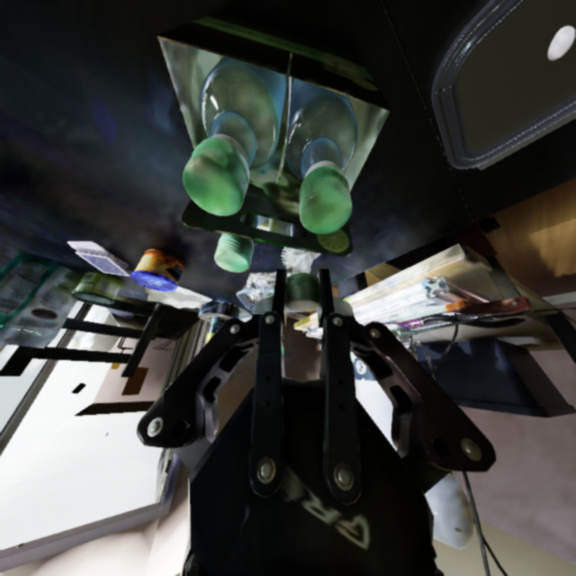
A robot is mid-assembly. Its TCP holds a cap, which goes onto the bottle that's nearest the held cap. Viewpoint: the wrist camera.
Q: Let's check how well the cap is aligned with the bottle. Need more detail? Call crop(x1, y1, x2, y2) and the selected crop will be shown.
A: crop(240, 220, 340, 320)
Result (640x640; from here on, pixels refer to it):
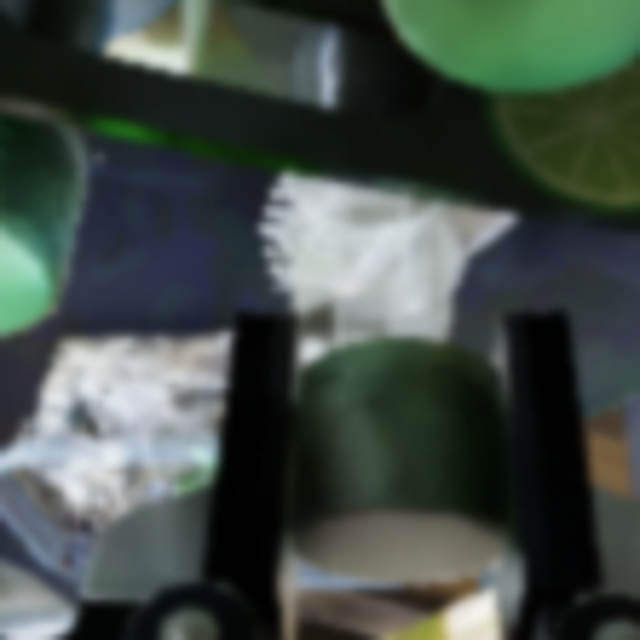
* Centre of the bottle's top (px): x=368, y=333
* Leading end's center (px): x=399, y=392
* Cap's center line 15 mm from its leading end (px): x=398, y=508
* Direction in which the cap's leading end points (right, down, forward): [0.05, -0.89, 0.46]
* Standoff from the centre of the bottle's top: 9.4 mm
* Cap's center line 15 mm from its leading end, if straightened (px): x=398, y=508
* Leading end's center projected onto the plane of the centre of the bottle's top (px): x=399, y=326
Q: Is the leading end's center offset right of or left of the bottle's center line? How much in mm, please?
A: 3.8 mm right
